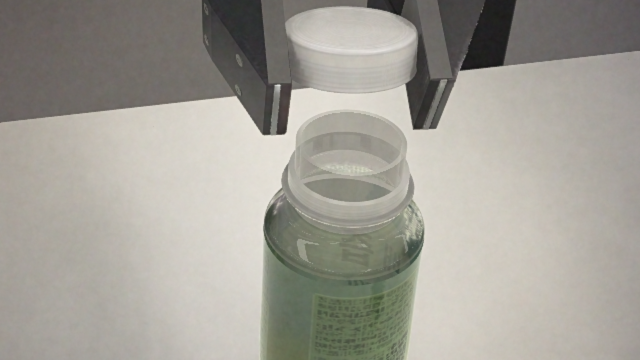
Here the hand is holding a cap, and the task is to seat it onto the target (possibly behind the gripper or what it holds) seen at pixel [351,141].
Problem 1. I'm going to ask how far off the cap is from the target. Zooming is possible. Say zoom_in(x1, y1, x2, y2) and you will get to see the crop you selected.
zoom_in(180, 0, 430, 250)
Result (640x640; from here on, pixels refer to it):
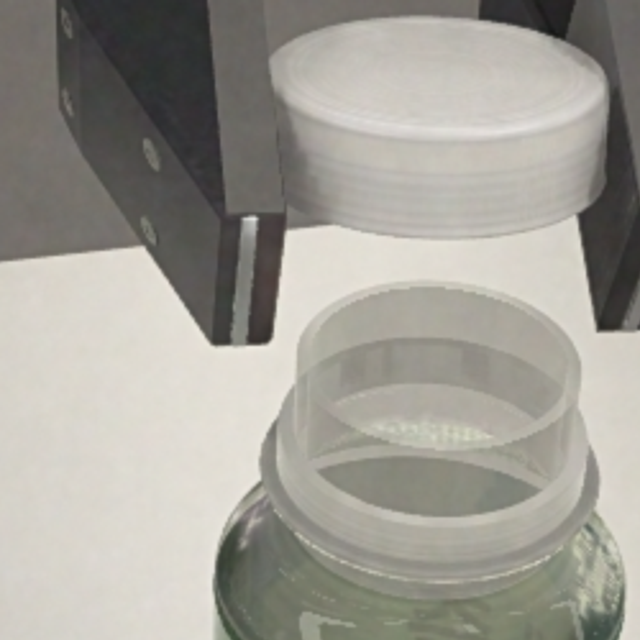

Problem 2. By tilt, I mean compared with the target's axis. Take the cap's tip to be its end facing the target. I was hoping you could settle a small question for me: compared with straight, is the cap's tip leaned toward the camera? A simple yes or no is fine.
Yes

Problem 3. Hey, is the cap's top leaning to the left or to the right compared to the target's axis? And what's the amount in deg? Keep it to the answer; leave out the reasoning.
Left, 2 deg

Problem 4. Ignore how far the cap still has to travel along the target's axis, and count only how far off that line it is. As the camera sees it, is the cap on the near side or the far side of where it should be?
the near side

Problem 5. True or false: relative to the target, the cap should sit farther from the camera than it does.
True

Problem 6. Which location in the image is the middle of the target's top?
(439, 361)

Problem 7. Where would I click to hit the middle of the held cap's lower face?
(431, 170)

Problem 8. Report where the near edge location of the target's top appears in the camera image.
(432, 450)

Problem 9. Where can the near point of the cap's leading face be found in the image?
(424, 240)

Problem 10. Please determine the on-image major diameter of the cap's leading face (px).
347 px

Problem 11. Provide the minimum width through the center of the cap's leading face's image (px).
132 px

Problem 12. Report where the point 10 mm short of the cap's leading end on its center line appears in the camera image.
(435, 86)

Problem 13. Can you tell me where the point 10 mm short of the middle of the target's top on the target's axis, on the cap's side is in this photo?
(445, 293)

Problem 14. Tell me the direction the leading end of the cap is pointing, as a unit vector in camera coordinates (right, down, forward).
[-0.02, 0.87, 0.49]

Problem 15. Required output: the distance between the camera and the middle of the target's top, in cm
29.0 cm

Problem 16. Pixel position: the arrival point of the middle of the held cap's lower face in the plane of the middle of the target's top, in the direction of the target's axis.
(415, 372)
